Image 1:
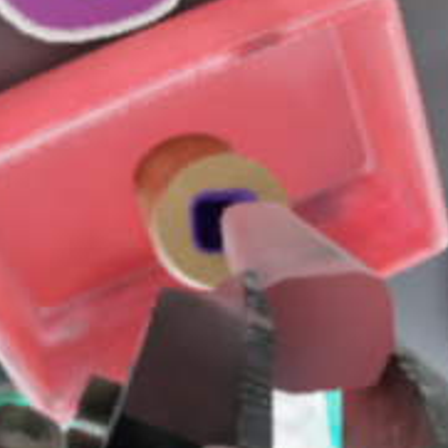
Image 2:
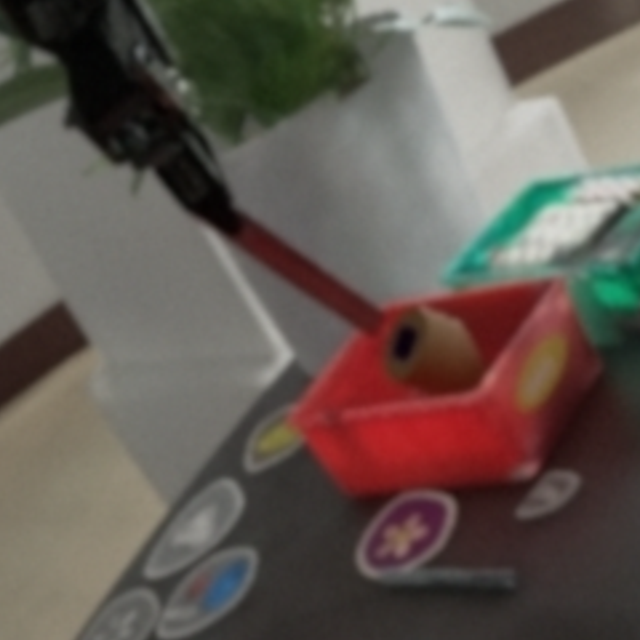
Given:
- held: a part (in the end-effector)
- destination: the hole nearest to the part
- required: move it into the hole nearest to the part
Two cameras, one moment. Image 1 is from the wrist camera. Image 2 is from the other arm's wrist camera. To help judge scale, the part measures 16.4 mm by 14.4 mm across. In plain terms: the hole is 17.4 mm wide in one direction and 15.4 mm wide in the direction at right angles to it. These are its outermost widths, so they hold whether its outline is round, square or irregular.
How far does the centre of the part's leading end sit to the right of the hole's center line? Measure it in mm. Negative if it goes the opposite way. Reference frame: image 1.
4

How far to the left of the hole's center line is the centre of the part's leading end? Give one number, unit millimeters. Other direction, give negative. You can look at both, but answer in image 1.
-4

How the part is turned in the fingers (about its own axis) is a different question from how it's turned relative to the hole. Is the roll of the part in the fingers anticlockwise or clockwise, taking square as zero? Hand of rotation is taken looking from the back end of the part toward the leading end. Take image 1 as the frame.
Anticlockwise

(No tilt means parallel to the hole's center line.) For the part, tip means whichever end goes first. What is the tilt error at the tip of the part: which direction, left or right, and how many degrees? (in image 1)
Right, 7°

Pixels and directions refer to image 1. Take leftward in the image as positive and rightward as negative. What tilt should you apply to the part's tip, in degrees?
7°

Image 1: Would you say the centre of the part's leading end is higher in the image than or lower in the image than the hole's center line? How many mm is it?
Lower, 4 mm

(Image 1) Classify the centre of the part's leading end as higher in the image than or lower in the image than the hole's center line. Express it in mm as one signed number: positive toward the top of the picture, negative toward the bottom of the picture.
-4

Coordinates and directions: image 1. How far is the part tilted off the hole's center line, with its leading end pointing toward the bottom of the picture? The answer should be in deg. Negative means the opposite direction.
-10

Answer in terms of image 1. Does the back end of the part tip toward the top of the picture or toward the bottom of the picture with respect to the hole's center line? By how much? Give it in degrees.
Down, 10°
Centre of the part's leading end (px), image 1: [254, 230]
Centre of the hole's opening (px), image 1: [225, 221]
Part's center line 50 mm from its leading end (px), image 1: [272, 255]
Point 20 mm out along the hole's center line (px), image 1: [238, 215]
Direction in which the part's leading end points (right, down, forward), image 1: [-0.15, -0.05, 0.99]
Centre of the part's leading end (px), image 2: [373, 321]
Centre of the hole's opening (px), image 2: [404, 343]
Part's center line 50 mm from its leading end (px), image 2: [306, 275]
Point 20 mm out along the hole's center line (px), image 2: [373, 331]
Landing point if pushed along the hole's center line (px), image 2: [404, 333]
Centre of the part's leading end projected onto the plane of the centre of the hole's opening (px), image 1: [240, 234]

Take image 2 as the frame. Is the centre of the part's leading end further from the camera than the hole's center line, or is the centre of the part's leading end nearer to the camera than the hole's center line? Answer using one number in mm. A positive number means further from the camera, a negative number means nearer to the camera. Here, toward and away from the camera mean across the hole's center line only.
4
